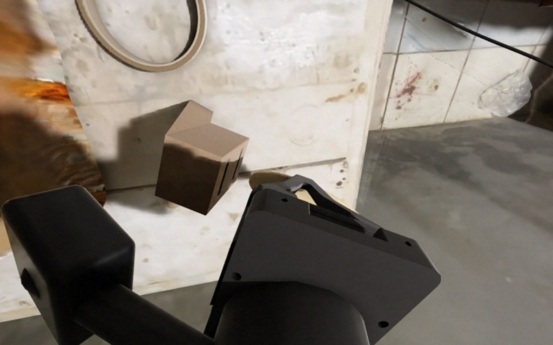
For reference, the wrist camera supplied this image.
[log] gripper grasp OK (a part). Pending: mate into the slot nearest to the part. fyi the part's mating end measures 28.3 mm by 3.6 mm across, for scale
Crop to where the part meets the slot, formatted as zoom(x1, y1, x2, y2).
zoom(190, 120, 290, 220)
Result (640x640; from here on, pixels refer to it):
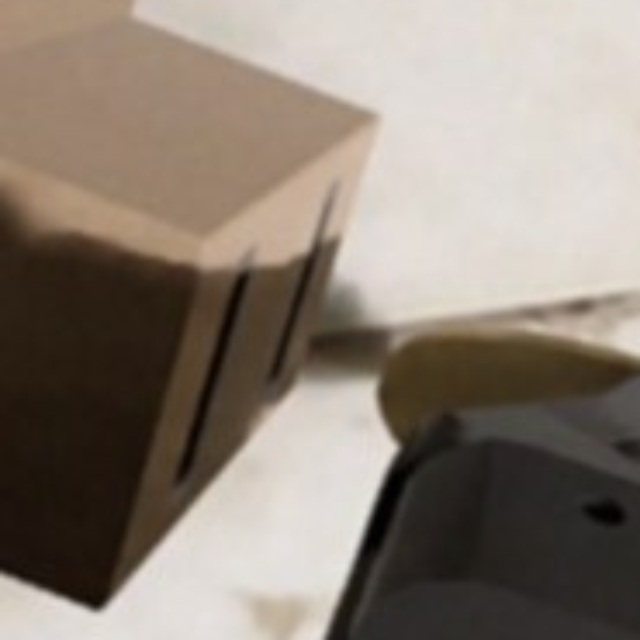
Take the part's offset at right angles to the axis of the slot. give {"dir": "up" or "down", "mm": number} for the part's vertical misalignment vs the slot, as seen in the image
{"dir": "up", "mm": 9}
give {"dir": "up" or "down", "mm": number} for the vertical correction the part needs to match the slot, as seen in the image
{"dir": "down", "mm": 9}
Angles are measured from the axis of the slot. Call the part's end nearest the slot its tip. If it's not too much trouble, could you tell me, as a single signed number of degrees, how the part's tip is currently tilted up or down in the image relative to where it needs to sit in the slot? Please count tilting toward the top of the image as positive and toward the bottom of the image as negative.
+3°
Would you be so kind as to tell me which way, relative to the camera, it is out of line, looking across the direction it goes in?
Away from the camera
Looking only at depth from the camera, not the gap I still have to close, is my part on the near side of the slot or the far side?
It's on the far side.
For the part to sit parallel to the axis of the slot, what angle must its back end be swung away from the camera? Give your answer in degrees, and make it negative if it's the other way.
3
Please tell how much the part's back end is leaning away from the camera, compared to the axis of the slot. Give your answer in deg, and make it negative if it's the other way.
-3
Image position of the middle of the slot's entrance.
(211, 381)
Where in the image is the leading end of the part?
(384, 370)
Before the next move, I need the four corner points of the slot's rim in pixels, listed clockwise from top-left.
(236, 277), (251, 264), (188, 475), (171, 493)
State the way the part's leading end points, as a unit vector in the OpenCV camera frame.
[-0.91, -0.41, 0.05]
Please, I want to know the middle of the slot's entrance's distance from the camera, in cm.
17.6 cm
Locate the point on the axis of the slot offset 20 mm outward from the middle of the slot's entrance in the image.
(364, 441)
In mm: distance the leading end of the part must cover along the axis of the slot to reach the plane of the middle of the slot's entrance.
18 mm
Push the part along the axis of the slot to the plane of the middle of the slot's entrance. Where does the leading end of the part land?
(248, 316)
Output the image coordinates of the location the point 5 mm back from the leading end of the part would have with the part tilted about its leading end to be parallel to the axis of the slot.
(421, 385)
